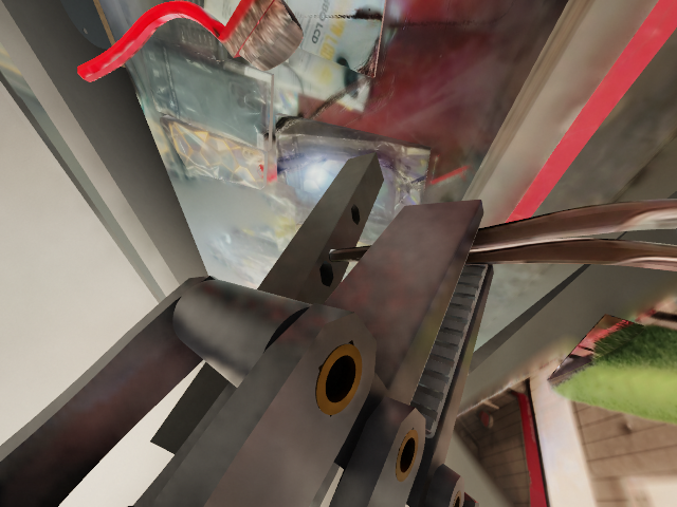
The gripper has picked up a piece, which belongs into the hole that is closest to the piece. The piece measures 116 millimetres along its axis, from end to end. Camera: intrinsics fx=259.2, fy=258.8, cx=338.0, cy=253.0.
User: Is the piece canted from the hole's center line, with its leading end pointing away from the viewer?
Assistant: Yes

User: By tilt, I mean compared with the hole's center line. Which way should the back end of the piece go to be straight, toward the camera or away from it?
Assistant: Away from the camera, by 5°.

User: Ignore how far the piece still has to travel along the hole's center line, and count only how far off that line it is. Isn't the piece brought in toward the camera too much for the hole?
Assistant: No

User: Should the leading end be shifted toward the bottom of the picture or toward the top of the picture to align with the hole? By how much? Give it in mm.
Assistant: Down, 7 mm

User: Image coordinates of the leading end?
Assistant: (331, 255)

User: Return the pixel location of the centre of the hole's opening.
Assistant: (326, 273)

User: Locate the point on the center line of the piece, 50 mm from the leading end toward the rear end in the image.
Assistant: (465, 248)

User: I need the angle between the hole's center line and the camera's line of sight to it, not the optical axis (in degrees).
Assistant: 59°

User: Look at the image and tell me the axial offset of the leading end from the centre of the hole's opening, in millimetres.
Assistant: 2 mm

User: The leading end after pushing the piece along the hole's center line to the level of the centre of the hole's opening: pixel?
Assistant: (328, 256)

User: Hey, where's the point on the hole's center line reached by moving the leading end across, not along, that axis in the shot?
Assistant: (330, 273)

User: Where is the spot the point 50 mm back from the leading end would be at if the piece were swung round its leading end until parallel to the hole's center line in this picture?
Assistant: (466, 246)
